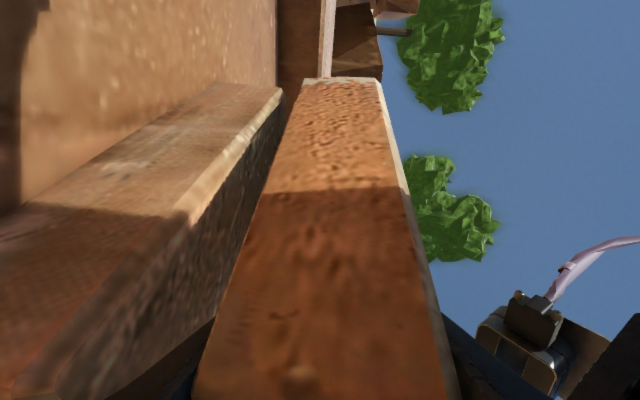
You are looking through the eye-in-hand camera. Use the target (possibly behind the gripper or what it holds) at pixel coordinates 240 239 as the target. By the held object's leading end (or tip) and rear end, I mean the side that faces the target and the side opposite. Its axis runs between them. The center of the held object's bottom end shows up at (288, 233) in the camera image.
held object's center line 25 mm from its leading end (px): (338, 233)
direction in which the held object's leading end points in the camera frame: [-1.00, -0.01, 0.08]
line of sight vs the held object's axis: 80°
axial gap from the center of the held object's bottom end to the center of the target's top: 23.4 mm
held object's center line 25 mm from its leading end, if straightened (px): (338, 240)
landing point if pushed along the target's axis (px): (243, 226)
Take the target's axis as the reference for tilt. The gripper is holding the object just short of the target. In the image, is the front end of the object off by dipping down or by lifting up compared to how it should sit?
down
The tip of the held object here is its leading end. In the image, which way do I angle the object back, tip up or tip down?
Tip up
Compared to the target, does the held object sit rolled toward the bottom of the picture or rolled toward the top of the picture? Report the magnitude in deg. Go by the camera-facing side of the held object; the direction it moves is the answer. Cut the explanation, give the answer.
down, 2°
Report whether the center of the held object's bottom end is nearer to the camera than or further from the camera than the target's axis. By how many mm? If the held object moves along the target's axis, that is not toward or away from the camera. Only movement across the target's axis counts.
further, 0.9 mm
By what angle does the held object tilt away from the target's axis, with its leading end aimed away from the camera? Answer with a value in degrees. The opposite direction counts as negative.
0
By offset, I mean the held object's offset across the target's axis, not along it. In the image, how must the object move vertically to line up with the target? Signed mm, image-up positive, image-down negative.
-6.8 mm
